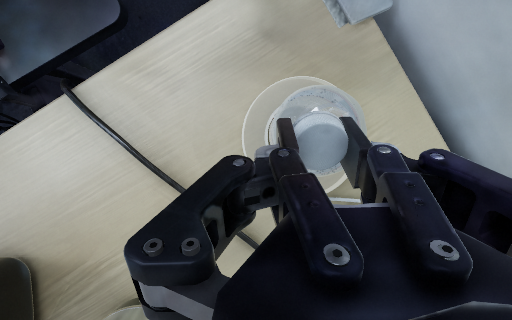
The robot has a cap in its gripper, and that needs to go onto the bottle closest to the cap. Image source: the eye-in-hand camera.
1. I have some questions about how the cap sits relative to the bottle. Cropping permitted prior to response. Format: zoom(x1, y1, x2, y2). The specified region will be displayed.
zoom(240, 50, 400, 210)
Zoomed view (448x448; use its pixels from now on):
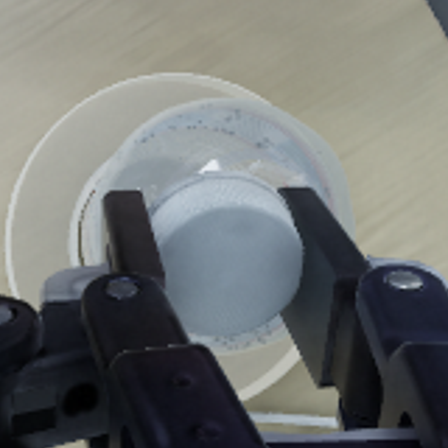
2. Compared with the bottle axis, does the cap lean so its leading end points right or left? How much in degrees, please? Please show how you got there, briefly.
Leading end at [213, 241]
10 mm back along its center line: [224, 268]
If it were straight, that would be at [223, 240]
The difference has a component of 1.9 px right
At about 5.8 px/mm, that's 1.9 / 5.8 = 0.3 mm
Its rear end leans asin(0.3 / 10) = 2° that way, so its leading end points left
Answer: 2° left
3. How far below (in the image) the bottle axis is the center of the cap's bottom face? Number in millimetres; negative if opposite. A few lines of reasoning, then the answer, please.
Leading end at [213, 241], bottle at [263, 220]
Gap along the axis ≈ 12.9 mm
Pushed straight on, it lands at [202, 242]
Its miss has a component of 22.4 px down in the image
Scale that way ≈ 5.07 px/mm
Offset = 22.4 / 5.07 = 4.4 mm
Answer: +4.4
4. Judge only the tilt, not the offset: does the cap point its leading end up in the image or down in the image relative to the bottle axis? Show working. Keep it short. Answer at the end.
Leading end at [213, 241]
10 mm back along its center line: [224, 268]
If it were straight, that would be at [223, 240]
The difference has a component of 27.6 px down in the image
At about 5.79 px/mm, that's 27.6 / 5.79 = 4.8 mm
Its rear end leans asin(4.8 / 10) = 29° that way, so its leading end points up in the image
Answer: up
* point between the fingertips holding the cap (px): [204, 234]
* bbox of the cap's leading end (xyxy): [135, 169, 292, 307]
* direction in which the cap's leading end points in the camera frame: [-0.02, -0.53, 0.85]
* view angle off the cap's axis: 30°
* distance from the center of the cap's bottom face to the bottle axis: 12.8 mm
